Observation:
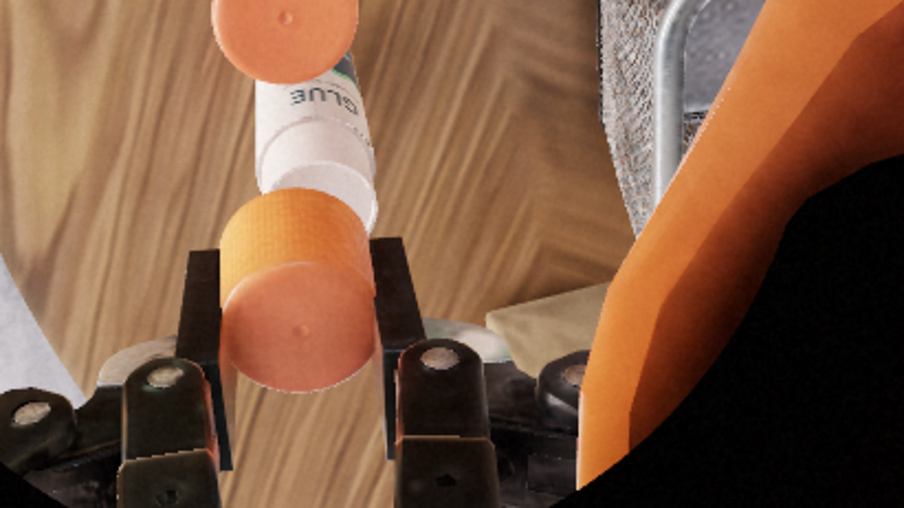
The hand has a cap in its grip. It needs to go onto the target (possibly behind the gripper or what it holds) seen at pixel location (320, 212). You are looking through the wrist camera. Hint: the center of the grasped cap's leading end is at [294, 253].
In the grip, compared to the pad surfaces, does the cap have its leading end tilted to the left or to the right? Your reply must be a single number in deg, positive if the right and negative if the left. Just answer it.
-1

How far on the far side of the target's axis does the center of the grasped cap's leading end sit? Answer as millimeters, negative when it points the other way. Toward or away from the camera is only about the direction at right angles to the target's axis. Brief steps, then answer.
Leading end at [294, 253], target at [320, 212]
Gap along the axis ≈ 28.3 mm
Pushed straight on, it lands at [290, 183]
Its miss has a component of 31.0 px nearer to the camera
Scale that way ≈ 4.25 px/mm
Offset = 31.0 / 4.25 = 7.3 mm
=> -7.3

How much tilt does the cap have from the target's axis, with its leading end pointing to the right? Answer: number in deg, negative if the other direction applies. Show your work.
Leading end at [294, 253]
20 mm back along its center line: [299, 316]
If it were straight, that would be at [298, 315]
The difference has a component of 0.5 px to the right
At about 5.99 px/mm, that's 0.5 / 5.99 = 0.1 mm
Its back end leans asin(0.1 / 20) = 0° that way
=> 0

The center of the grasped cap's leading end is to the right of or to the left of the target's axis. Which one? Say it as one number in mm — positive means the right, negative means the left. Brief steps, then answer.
Leading end at [294, 253], target at [320, 212]
Gap along the axis ≈ 28.3 mm
Pushed straight on, it lands at [290, 183]
Its miss has a component of 27.1 px to the left
Scale that way ≈ 4.81 px/mm
Offset = 27.1 / 4.81 = 5.6 mm
=> -5.6

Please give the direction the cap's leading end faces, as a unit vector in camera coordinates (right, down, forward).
[-0.01, -0.52, 0.85]

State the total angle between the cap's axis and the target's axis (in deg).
1 degree
